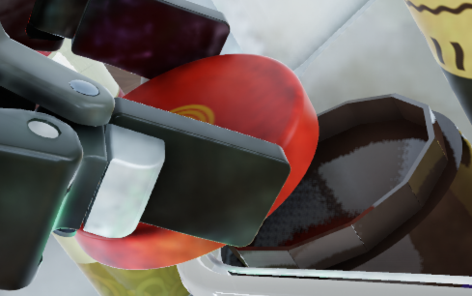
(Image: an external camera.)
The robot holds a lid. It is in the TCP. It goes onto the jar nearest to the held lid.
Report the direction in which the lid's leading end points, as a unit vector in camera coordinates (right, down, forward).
[0.41, 0.76, 0.50]
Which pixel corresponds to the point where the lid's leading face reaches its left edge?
(74, 234)
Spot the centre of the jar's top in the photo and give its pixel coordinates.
(320, 166)
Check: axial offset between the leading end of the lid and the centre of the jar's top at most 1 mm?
No
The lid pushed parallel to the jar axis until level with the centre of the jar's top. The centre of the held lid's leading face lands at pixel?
(221, 212)
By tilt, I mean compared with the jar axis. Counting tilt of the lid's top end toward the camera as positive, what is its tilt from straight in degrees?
10°
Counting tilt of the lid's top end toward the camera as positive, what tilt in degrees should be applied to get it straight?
-10°
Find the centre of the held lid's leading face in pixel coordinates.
(192, 168)
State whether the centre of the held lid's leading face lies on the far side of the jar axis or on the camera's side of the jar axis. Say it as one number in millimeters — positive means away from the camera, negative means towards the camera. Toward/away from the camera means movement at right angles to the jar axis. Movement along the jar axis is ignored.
7
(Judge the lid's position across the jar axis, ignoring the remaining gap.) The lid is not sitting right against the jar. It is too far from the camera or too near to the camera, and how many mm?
Too far from the camera, by 7 mm.
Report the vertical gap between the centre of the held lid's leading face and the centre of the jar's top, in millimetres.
14
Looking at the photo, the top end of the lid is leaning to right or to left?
right
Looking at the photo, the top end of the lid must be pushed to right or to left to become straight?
left
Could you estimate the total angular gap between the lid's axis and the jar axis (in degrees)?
11
